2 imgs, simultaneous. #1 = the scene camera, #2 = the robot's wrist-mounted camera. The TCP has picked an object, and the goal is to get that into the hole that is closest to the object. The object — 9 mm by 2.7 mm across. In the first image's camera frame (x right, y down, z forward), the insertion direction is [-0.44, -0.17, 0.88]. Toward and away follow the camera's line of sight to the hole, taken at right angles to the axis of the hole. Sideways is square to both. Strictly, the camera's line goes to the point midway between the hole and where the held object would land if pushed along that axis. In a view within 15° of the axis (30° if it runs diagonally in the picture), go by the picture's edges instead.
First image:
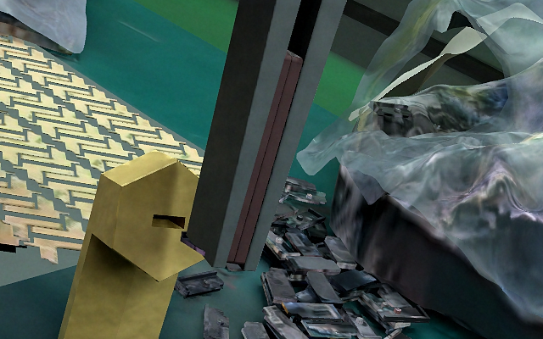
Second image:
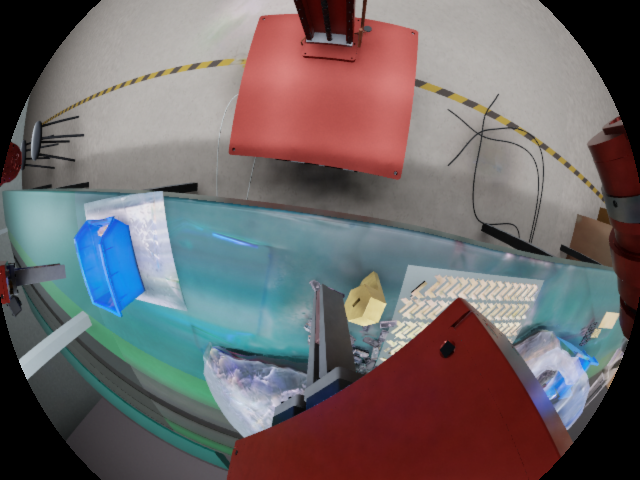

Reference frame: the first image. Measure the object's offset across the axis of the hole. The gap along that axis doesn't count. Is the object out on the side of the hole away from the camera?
Yes
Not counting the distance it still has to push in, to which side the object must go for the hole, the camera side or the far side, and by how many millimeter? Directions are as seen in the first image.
To the camera side, 3 mm.
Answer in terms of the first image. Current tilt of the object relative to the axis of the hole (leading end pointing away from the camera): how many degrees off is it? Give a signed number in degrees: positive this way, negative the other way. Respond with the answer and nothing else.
1
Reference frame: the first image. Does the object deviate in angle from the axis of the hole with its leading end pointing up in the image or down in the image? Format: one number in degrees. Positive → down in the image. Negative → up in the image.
0
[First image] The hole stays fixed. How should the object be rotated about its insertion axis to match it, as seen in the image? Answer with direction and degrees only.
clockwise 4 degrees
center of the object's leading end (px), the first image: [196, 235]
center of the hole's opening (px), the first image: [168, 221]
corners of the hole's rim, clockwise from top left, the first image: [153, 214], [185, 217], [183, 229], [151, 226]
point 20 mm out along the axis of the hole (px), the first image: [195, 238]
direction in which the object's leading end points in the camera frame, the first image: [-0.43, -0.16, 0.89]
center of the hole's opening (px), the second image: [356, 302]
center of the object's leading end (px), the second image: [341, 299]
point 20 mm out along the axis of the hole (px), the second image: [338, 295]
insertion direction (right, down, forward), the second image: [0.81, 0.45, 0.38]
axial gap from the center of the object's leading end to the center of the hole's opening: 14 mm
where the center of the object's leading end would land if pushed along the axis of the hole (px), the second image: [354, 304]
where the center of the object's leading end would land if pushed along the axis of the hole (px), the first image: [177, 224]
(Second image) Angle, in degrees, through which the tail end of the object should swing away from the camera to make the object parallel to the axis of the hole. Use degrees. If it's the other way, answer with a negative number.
1
